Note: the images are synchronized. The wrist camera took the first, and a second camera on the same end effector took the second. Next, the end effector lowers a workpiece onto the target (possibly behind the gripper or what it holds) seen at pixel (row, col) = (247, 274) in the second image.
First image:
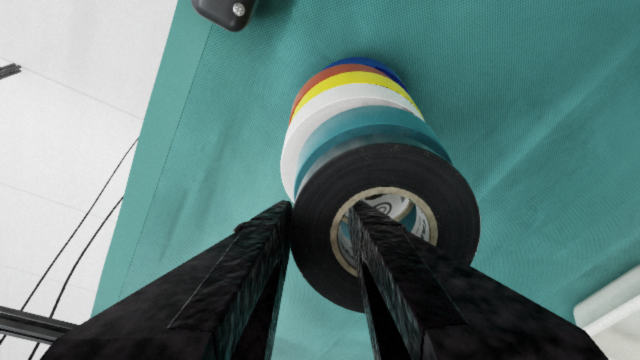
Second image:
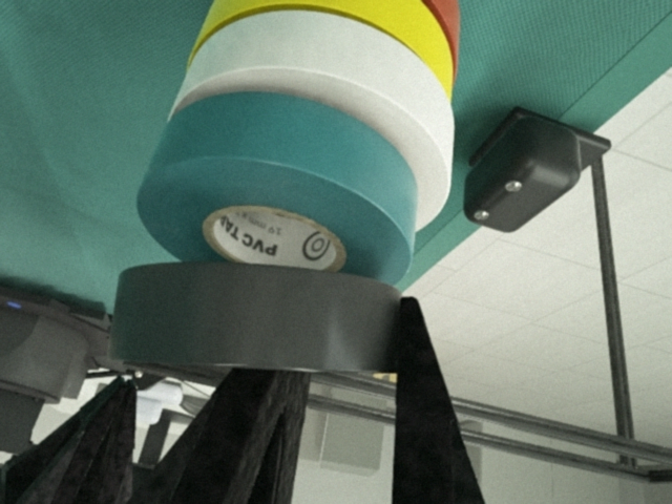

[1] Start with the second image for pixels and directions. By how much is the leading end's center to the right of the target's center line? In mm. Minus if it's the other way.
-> 0.4
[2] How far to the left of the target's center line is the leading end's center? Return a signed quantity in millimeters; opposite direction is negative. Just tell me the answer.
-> -0.4
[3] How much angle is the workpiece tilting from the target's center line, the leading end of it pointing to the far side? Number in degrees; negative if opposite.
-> -14.3
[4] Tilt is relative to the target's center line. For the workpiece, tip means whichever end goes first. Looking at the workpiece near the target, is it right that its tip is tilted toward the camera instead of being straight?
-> Yes
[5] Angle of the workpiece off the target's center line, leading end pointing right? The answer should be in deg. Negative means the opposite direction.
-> -9.3
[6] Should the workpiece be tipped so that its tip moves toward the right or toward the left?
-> Its tip should move toward the right.
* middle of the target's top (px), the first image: [374, 197]
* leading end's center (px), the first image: [376, 215]
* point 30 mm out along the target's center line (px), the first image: [385, 248]
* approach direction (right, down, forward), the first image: [0.00, -0.56, 0.83]
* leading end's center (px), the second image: [265, 287]
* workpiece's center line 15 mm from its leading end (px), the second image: [260, 349]
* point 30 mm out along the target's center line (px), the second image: [246, 360]
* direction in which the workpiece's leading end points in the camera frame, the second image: [0.05, -0.98, 0.21]
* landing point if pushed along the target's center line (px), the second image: [276, 246]
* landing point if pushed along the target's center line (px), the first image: [372, 198]
